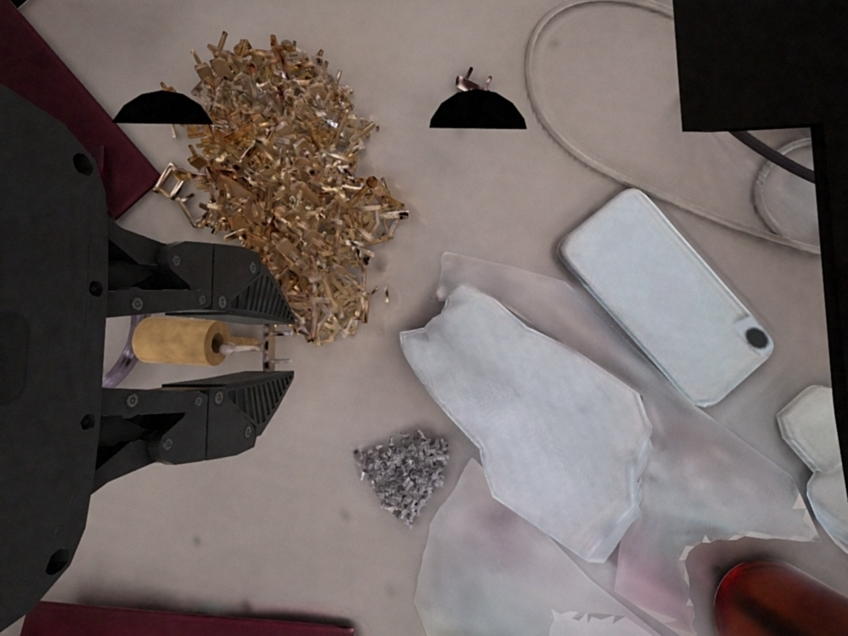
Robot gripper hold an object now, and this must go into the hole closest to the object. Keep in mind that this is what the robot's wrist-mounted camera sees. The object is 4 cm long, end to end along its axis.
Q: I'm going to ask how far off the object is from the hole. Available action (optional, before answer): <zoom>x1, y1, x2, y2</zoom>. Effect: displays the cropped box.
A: <zoom>190, 290, 290, 390</zoom>
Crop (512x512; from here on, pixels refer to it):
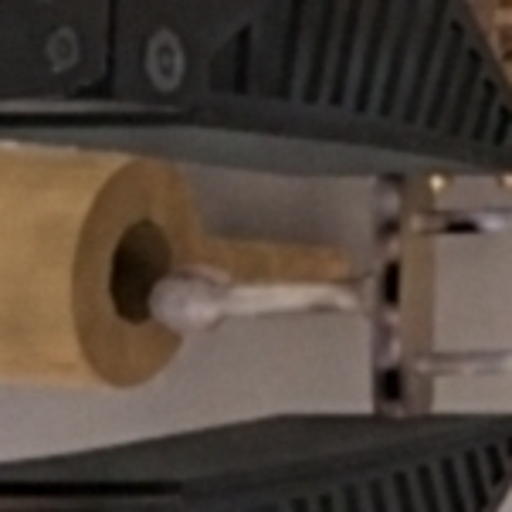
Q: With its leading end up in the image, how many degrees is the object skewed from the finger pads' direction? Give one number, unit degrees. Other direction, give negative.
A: -1
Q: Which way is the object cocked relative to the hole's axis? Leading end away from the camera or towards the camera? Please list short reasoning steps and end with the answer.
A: Leading end at (161, 301)
30 mm back along its center line: (431, 293)
If it were straight, that would be at (438, 316)
The difference has a component of 8.3 px towards the camera
At about 3.8 px/mm, that's 8.3 / 3.8 = 2.2 mm
Its tail end leans asin(2.2 / 30) = 4° that way, so its leading end points away from the camera
So: Away
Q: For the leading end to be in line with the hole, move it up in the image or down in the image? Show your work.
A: Leading end at (161, 301), hole at (141, 271)
Gap along the axis ≈ 2.3 mm
Pushed straight in, it lands at (140, 299)
Its miss has a component of 28.2 px down in the image
Scale that way ≈ 9.35 px/mm
Offset = 28.2 / 9.35 = 3.0 mm
So: Up
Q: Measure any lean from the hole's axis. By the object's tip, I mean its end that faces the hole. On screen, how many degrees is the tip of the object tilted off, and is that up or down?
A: 5°, down
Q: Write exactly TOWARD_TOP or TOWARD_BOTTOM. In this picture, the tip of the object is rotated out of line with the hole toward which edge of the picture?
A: TOWARD_BOTTOM
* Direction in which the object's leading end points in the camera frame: [-1.00, 0.03, 0.07]
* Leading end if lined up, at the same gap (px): (162, 272)
